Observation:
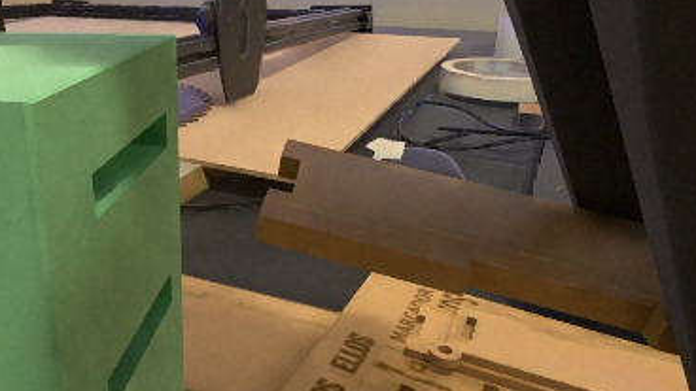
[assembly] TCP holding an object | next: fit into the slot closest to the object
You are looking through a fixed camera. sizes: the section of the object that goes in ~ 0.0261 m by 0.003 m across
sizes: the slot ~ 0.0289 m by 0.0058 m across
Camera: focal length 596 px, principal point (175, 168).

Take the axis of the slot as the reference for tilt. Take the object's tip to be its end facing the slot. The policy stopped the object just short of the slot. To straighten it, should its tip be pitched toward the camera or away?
Its tip should be pitched away from the camera.
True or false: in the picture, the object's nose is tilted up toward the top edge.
True
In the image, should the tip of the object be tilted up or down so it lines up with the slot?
down
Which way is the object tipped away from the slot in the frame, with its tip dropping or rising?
rising
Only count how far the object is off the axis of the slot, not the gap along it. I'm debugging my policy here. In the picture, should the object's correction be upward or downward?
Upward
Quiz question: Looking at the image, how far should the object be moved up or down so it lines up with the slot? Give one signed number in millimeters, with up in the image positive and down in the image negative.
+1.6 mm
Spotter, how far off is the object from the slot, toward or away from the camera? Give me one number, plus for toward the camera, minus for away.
+5.7 mm
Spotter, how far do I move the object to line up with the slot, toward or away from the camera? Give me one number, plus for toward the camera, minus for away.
-5.7 mm
